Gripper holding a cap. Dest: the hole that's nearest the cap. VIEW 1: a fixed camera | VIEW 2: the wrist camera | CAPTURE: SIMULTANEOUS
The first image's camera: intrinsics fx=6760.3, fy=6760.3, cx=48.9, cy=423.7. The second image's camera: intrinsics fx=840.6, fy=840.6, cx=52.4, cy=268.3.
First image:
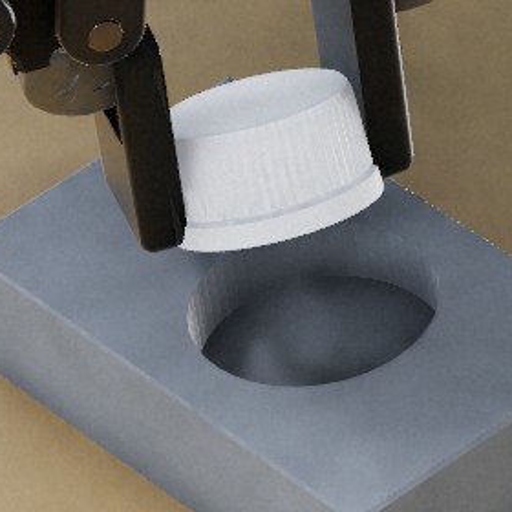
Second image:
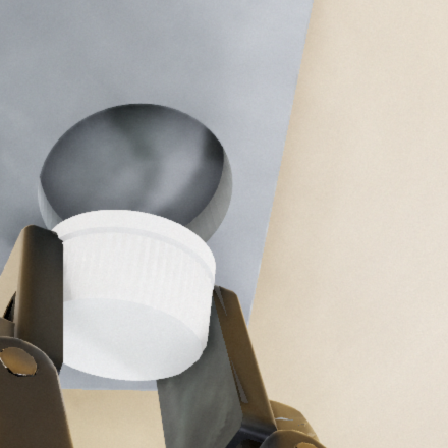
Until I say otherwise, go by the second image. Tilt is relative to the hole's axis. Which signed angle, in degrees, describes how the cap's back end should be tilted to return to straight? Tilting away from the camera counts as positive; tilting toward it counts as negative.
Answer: -20°

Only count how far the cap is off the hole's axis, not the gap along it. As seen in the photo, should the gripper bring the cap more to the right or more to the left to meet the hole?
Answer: It should bring it more to the right.

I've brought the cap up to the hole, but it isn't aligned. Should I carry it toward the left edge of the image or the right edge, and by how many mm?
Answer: The right edge, 2.9 mm

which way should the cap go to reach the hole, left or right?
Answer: right

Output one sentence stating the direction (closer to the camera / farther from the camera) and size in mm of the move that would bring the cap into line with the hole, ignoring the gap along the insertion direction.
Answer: Move it 6.9 mm closer to the camera.

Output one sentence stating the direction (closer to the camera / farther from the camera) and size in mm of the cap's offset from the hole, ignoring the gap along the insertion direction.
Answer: The cap is 6.9 mm farther from the camera.

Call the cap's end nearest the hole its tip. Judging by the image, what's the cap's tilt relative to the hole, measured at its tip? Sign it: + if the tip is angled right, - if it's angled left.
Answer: 13°

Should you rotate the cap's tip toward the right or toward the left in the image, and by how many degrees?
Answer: Toward the left, 13°

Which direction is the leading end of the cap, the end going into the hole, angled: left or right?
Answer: right
